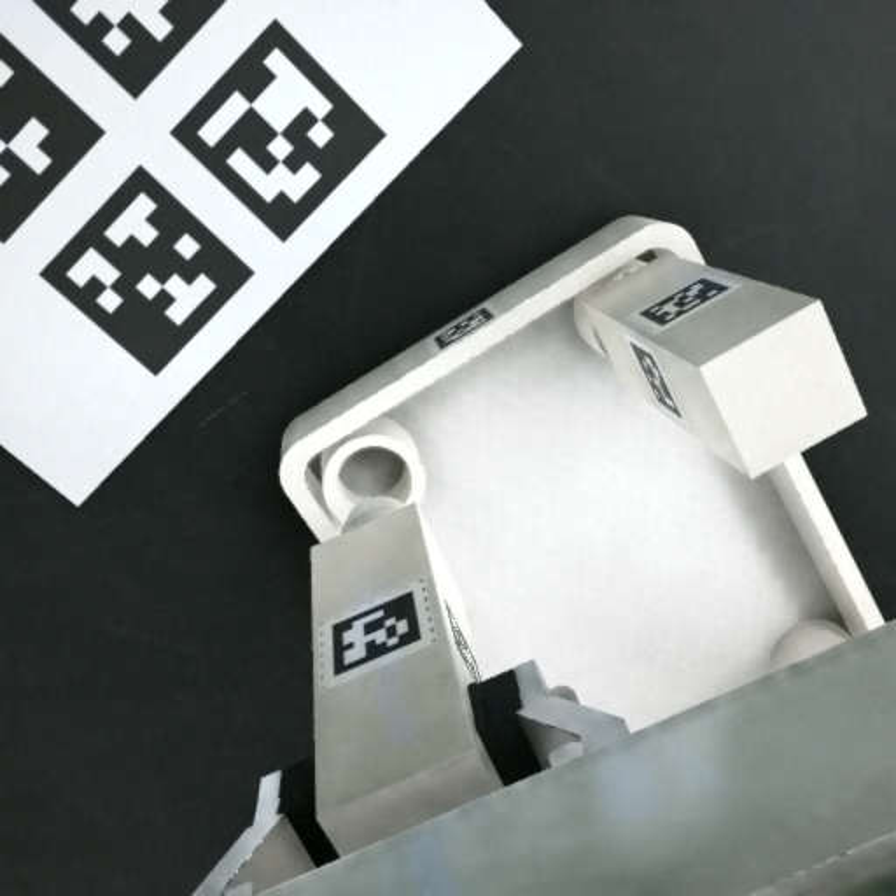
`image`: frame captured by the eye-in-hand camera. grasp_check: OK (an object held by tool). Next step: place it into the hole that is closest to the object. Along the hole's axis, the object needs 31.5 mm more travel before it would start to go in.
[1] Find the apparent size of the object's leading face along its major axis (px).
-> 70 px
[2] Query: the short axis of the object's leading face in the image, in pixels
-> 62 px
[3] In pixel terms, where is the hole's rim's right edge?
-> (411, 475)
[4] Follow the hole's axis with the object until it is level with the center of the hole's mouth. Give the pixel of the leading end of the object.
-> (372, 491)
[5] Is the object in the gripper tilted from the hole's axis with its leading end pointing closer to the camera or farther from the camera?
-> closer
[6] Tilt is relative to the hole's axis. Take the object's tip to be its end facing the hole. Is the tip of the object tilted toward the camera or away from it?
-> toward
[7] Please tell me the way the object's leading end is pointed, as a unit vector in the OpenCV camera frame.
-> [-0.13, -0.38, 0.92]
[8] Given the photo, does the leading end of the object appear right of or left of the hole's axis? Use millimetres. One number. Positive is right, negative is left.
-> -1
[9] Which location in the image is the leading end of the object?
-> (379, 526)
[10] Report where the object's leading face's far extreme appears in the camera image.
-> (385, 556)
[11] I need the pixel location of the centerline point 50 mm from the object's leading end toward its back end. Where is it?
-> (394, 617)
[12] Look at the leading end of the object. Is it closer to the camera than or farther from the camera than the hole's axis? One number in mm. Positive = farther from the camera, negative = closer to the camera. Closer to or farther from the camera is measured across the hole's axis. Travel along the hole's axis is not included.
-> 3
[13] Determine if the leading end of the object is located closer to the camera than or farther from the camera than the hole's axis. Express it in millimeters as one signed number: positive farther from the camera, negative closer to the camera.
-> 3
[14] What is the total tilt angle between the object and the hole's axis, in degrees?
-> 5.7°
